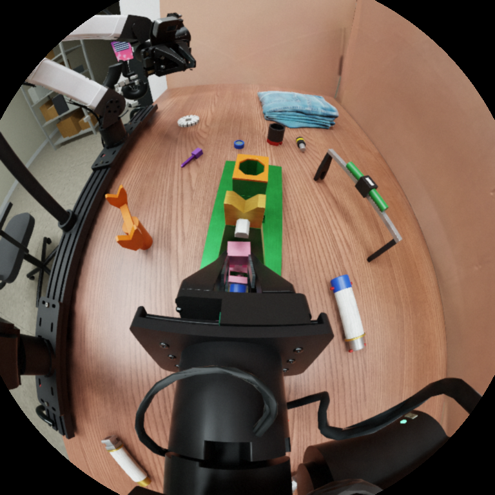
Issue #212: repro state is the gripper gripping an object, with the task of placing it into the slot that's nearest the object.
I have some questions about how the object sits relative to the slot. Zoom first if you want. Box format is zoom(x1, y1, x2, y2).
zoom(190, 210, 290, 310)
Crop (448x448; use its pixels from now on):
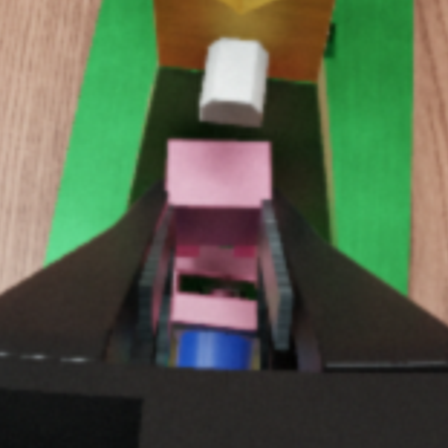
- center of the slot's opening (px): (221, 286)
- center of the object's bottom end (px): (215, 252)
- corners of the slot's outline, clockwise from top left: (179, 270), (265, 280), (262, 302), (176, 292)
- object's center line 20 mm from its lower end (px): (217, 221)
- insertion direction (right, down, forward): [-0.05, 0.43, 0.90]
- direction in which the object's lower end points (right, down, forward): [-0.06, 0.43, 0.90]
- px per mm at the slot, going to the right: 4.1
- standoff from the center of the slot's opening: 5.2 mm
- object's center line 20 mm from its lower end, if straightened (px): (216, 221)
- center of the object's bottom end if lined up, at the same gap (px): (221, 279)
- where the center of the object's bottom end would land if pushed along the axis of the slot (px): (215, 259)
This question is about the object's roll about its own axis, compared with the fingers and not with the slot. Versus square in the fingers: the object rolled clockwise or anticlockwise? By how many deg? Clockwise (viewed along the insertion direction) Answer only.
1° anticlockwise
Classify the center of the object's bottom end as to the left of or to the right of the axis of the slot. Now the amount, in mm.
1.5 mm left
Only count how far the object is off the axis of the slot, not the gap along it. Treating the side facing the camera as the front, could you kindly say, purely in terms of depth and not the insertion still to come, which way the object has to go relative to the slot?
Toward the front
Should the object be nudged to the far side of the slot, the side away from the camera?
No
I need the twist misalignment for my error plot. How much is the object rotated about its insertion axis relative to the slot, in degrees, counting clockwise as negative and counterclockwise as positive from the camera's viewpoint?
6°
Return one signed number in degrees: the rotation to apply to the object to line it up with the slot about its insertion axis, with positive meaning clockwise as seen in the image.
6
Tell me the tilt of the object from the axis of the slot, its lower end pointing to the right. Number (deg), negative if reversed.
0
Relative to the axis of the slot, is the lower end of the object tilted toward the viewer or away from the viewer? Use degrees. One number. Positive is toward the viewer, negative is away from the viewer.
0
